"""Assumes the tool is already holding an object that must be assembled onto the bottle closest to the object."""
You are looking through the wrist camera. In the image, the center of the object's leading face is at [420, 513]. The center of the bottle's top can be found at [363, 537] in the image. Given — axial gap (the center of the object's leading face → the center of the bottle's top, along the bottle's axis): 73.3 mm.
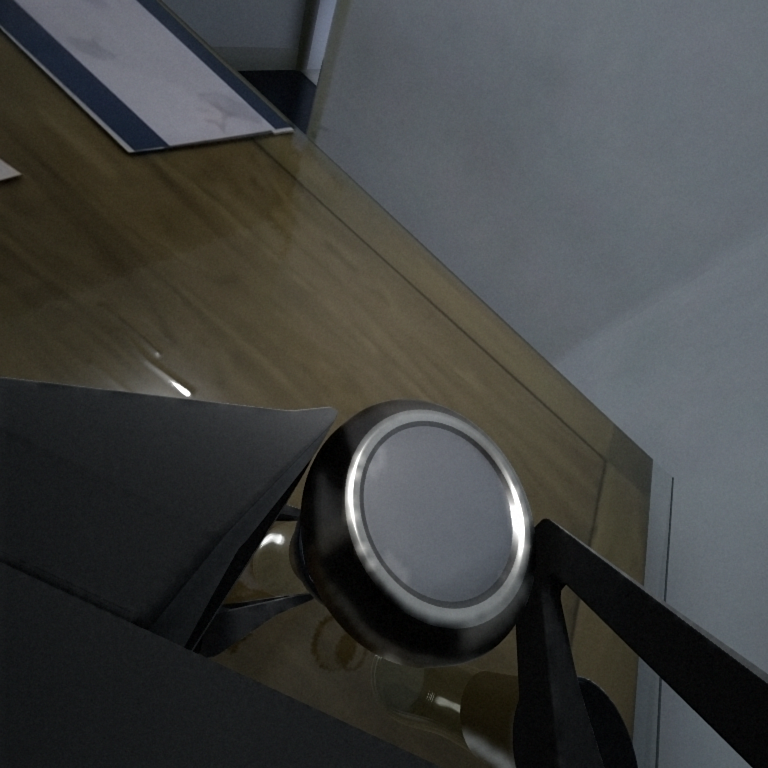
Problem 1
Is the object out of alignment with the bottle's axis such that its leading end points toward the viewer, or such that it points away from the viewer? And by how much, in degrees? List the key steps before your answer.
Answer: Leading end at [420, 513]
10 mm back along its center line: [438, 504]
If it were straight, that would be at [440, 507]
The difference has a component of 0.8 px toward the viewer
At about 3.35 px/mm, that's 0.8 / 3.35 = 0.2 mm
Its rear end leans asin(0.2 / 10) = 1° that way, so its leading end points away from the viewer
Answer: 1 degree away
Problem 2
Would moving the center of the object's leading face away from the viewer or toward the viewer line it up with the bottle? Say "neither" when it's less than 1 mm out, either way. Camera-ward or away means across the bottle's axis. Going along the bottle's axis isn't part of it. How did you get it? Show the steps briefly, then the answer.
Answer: Leading end at [420, 513], bottle at [363, 537]
Gap along the axis ≈ 73.3 mm
Pushed straight on, it lands at [337, 539]
Its miss has a component of 26.2 px toward the viewer
Scale that way ≈ 2.15 px/mm
Offset = 26.2 / 2.15 = 12.2 mm
Answer: Away
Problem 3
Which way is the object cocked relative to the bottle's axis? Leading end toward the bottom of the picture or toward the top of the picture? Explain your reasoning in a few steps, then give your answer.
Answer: Leading end at [420, 513]
10 mm back along its center line: [438, 504]
If it were straight, that would be at [440, 507]
The difference has a component of 3.0 px toward the top of the picture
At about 4.36 px/mm, that's 3.0 / 4.36 = 0.7 mm
Its rear end leans asin(0.7 / 10) = 4° that way, so its leading end points toward the bottom of the picture
Answer: Down
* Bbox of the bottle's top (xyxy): [298, 472, 420, 614]
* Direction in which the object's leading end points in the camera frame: [-0.37, 0.52, 0.77]
